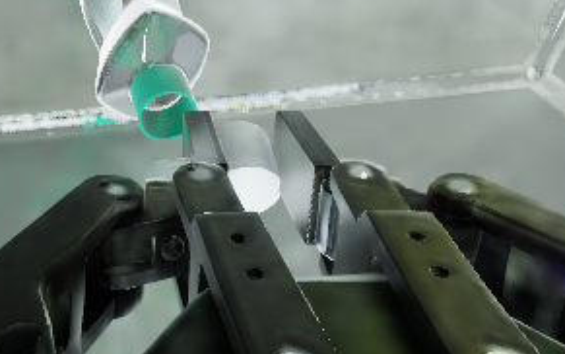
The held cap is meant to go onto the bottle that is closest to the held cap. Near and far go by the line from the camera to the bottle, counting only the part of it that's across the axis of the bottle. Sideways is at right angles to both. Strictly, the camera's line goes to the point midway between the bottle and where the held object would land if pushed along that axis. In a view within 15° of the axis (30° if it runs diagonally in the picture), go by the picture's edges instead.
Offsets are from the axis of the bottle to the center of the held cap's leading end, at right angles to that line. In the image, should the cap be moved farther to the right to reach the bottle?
No
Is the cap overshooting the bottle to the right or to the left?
right
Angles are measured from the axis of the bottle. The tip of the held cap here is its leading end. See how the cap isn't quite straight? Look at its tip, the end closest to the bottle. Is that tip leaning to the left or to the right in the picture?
Right
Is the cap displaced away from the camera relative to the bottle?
Yes
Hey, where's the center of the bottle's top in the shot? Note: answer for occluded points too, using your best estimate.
[168, 116]
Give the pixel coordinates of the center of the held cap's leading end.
[230, 148]
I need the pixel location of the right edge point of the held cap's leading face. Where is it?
[268, 137]
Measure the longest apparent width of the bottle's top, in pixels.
62 px
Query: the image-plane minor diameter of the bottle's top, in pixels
47 px
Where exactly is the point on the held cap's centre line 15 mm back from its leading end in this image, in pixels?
[240, 185]
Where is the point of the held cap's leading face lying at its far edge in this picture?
[239, 171]
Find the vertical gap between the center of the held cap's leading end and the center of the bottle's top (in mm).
18 mm
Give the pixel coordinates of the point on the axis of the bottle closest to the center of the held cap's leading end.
[180, 151]
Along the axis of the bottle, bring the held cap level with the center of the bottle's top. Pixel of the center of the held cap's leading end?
[215, 113]
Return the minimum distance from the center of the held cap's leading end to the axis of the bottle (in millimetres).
16 mm
